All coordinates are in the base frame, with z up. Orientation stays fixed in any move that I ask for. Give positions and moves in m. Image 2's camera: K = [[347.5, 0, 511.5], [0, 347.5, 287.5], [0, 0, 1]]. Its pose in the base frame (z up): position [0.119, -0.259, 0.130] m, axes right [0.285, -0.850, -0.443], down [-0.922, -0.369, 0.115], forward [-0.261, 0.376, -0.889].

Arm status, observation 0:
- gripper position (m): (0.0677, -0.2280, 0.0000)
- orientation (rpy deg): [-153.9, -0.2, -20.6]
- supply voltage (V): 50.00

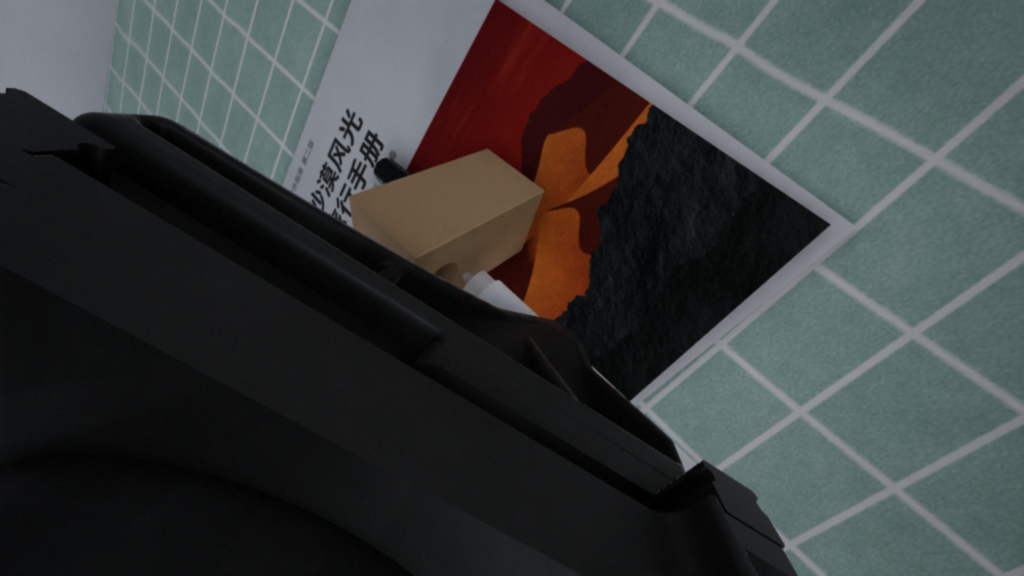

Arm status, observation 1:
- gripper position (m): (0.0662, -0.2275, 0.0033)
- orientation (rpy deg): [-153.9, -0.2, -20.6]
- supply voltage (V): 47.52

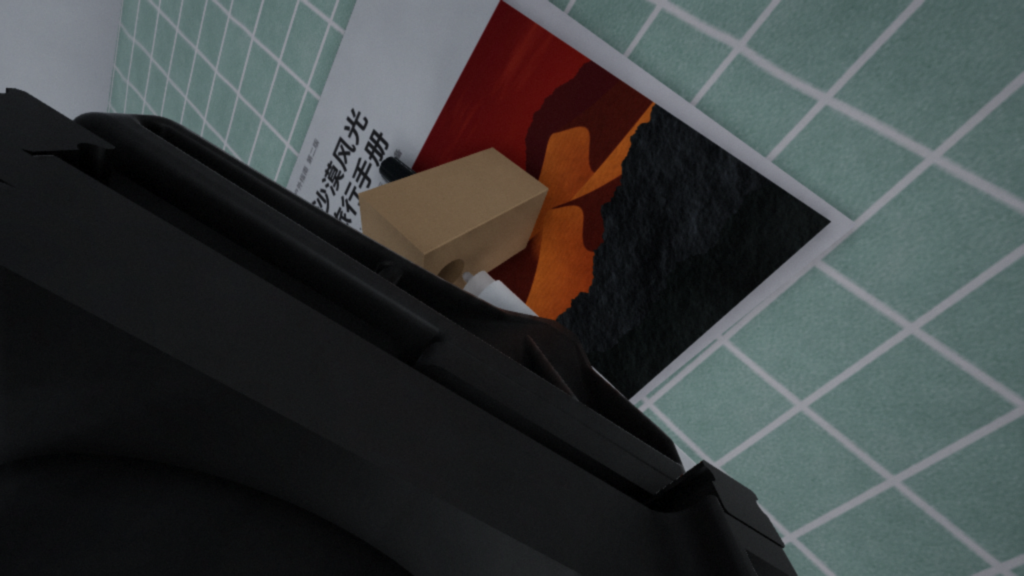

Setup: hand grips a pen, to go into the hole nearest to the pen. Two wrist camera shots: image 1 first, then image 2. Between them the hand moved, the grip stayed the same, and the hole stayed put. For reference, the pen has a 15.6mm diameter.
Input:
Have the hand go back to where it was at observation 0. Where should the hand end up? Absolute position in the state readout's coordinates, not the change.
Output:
(0.0677, -0.2280, 0.0000)
